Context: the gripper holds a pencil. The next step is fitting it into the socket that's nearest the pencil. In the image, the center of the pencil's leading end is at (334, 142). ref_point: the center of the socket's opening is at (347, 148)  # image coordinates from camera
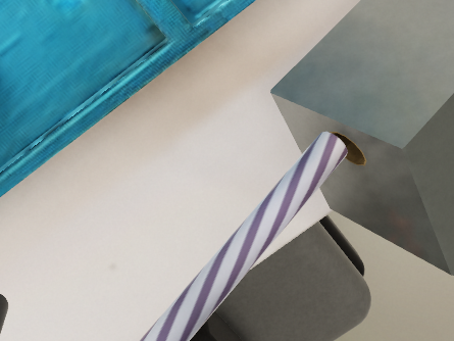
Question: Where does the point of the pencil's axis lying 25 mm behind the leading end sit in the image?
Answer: (264, 224)
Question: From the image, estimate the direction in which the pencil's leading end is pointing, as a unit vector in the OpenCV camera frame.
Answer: [0.66, -0.68, 0.31]
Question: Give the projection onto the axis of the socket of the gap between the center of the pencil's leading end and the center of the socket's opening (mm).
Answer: 2.2
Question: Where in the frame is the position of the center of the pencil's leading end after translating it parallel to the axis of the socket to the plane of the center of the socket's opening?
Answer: (341, 135)
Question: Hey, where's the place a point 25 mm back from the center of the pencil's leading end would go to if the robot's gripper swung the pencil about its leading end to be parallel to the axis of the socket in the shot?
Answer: (259, 221)
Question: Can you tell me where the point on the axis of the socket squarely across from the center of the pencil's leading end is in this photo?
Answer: (340, 155)
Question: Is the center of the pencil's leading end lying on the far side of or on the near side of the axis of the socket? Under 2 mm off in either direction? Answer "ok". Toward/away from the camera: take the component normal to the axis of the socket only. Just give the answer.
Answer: near side
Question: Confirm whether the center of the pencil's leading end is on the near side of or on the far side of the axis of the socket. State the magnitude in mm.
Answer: 3.3 mm to the near side
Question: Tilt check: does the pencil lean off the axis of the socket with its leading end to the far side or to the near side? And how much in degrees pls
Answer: 3° to the far side
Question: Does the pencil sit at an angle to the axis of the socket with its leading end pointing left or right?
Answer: left
